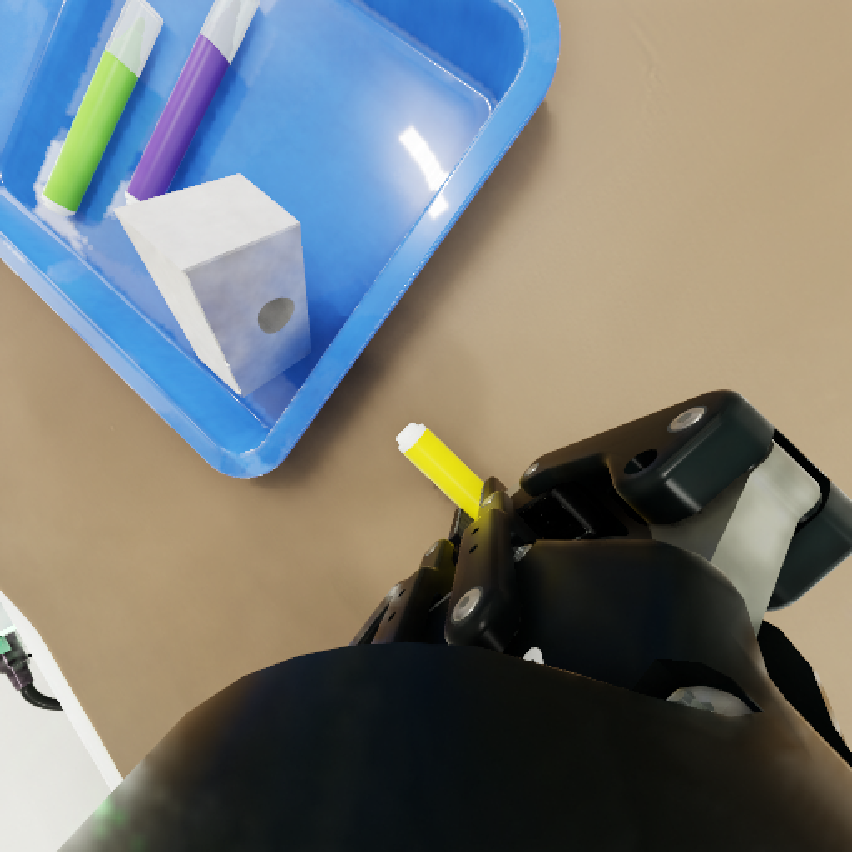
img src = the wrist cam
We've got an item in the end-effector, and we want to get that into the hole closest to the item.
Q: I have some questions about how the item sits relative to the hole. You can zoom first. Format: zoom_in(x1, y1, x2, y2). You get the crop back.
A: zoom_in(180, 180, 580, 580)
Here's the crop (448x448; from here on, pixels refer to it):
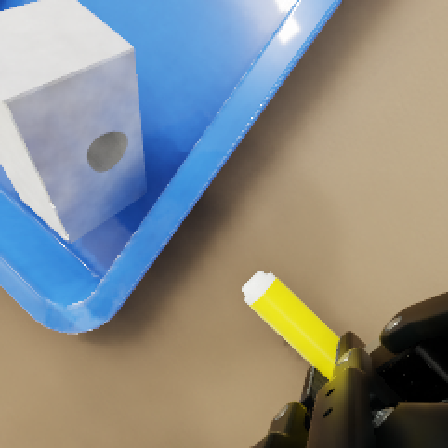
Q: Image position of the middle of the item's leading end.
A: (249, 279)
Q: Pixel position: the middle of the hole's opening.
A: (107, 151)
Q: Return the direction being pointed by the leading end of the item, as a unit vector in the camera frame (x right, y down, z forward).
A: [-0.72, -0.69, -0.11]
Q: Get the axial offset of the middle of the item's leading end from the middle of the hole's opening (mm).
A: 78.8
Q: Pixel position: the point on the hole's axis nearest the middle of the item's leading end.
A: (251, 276)
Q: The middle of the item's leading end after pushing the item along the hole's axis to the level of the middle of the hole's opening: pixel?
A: (107, 156)
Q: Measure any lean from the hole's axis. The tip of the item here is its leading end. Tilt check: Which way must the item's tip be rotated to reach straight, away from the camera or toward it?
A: The tip must be rotated 13° away from the camera.
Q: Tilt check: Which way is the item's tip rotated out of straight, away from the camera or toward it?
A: The tip is rotated 13° toward the camera.
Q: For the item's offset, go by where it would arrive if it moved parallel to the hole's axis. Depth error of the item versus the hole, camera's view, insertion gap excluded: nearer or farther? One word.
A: farther
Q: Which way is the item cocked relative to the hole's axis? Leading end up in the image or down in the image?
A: Up
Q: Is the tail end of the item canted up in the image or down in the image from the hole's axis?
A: Down
